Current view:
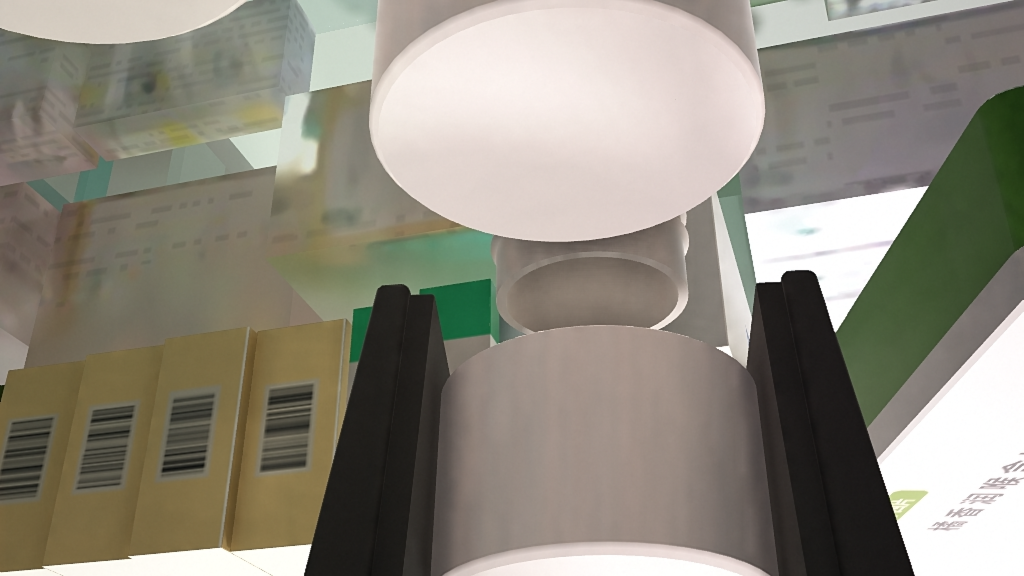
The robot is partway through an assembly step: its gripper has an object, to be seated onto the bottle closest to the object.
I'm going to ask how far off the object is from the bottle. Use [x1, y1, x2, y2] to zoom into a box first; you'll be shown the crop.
[270, 56, 790, 576]
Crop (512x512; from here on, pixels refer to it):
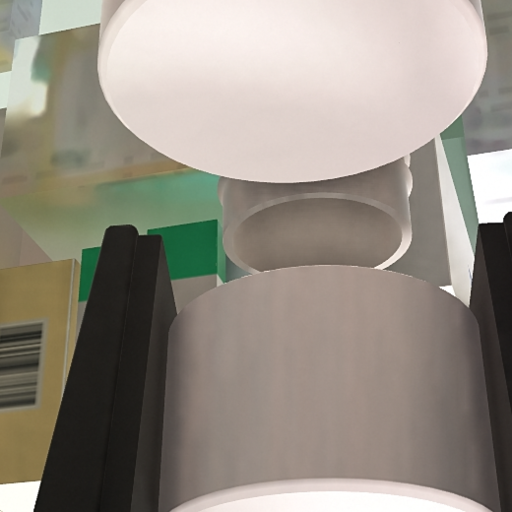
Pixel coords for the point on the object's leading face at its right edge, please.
x=479, y=339
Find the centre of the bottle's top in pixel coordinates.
x=316, y=241
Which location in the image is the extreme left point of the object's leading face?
x=169, y=347
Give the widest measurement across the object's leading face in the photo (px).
311 px
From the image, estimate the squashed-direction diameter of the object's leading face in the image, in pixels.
143 px
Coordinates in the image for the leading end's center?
x=322, y=343
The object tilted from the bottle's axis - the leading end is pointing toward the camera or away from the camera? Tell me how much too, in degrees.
Away, 4°
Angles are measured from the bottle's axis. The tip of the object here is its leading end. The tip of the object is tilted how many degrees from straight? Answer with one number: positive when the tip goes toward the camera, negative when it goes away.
-4°
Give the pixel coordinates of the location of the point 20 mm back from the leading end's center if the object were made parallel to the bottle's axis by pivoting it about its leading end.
x=329, y=495
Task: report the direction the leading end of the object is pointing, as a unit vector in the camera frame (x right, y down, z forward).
[0.02, -0.84, 0.55]
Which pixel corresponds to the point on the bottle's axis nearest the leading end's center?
x=321, y=344
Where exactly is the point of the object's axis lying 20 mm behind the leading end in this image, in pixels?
x=326, y=492
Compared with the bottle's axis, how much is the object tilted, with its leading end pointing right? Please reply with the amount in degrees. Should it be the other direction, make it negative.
1
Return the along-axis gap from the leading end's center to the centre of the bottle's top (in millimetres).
15 mm
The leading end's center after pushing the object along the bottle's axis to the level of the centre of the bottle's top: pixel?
x=317, y=241
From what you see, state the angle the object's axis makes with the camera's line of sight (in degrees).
63°
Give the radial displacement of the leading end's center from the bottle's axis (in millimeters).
0 mm
